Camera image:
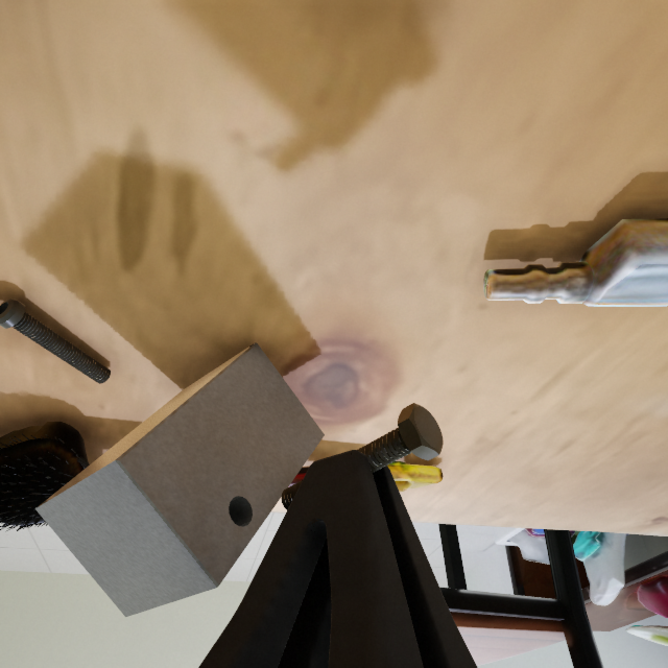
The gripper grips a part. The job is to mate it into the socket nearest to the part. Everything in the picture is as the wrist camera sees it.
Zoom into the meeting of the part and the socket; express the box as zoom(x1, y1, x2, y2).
zoom(190, 460, 330, 600)
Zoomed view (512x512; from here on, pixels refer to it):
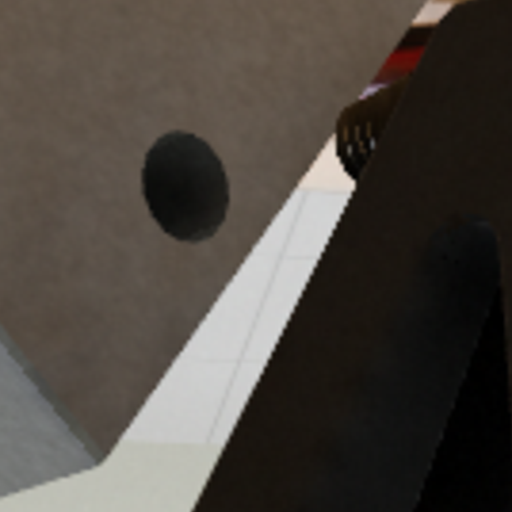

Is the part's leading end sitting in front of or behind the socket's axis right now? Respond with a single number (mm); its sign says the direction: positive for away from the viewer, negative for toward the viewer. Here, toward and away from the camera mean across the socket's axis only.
-4.5

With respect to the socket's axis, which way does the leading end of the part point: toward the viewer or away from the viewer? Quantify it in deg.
2° toward

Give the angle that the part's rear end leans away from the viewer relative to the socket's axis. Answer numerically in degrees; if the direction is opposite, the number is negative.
2

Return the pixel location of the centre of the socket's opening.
(186, 186)

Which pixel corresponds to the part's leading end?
(363, 150)

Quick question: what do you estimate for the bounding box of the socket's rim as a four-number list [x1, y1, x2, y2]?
[142, 130, 228, 243]

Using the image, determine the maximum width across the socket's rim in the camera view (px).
115

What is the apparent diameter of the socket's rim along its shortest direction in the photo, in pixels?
84

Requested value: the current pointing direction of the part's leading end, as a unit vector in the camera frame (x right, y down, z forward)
[-0.72, 0.50, 0.48]

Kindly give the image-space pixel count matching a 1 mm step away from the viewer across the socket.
10.7

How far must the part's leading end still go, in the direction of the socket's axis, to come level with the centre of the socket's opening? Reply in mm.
21.4 mm

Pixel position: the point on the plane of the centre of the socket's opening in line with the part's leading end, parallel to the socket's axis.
(152, 236)

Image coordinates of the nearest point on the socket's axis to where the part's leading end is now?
(394, 98)
